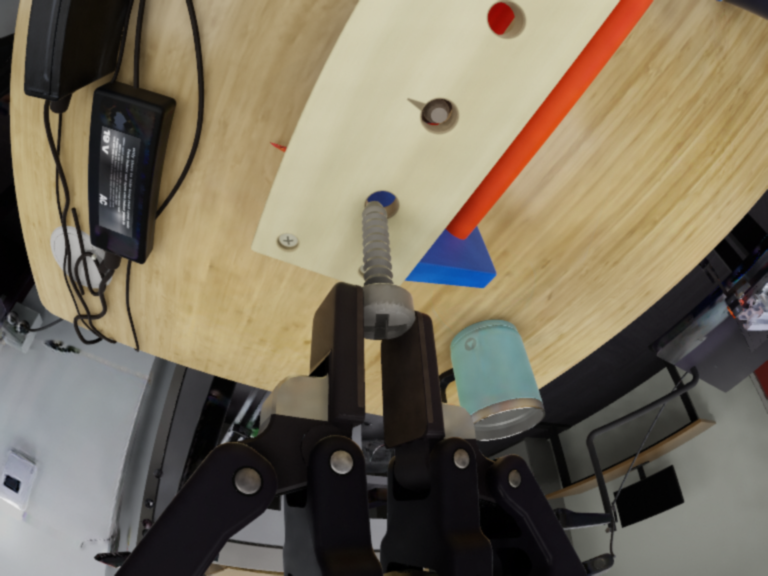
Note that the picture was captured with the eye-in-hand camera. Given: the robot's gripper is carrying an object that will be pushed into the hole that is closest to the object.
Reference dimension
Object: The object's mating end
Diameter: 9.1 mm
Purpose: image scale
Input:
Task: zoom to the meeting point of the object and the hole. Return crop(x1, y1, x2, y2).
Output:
crop(290, 160, 420, 290)
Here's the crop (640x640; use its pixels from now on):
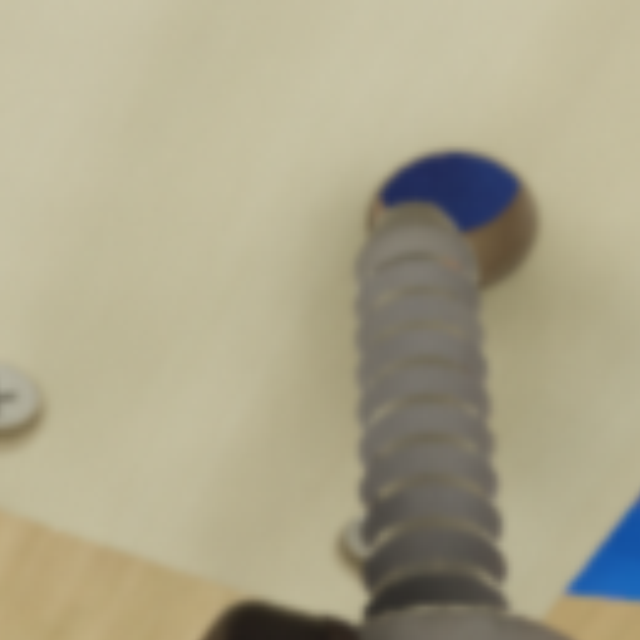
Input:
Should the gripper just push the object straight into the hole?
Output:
No. Tilt the object's tail end 10° to the near side, pivoting on its leading end. Shift the object 3.0 mm right and 1.6 mm to the far side. Then push it straight in.
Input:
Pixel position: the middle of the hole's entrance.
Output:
(452, 225)
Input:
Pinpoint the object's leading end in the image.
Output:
(413, 229)
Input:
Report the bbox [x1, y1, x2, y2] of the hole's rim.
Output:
[373, 157, 531, 290]
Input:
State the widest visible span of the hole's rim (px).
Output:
159
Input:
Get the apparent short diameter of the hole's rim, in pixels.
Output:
133
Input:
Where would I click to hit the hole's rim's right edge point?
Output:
(532, 219)
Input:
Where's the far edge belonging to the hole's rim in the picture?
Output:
(456, 290)
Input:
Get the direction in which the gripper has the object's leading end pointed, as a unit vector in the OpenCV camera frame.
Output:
[-0.06, -0.82, 0.57]
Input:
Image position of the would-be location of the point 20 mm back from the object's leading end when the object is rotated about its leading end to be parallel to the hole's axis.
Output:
(421, 391)
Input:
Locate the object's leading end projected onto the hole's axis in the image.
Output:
(454, 244)
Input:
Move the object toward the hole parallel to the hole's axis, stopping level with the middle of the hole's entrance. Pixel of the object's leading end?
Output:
(412, 209)
